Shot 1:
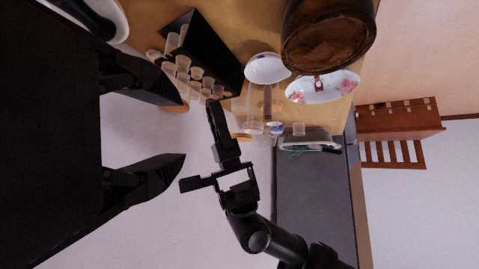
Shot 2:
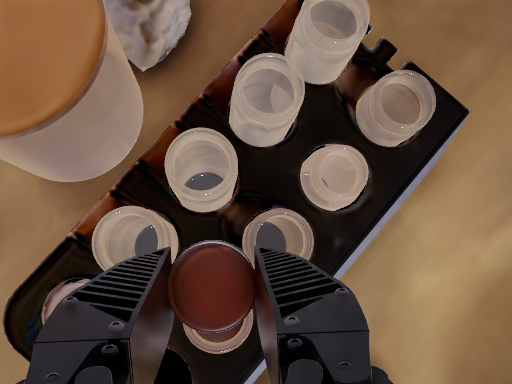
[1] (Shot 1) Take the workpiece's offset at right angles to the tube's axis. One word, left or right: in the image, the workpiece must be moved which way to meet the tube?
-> right
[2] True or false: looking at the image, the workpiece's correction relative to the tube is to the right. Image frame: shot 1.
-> True
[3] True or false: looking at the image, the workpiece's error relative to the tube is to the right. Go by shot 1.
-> False
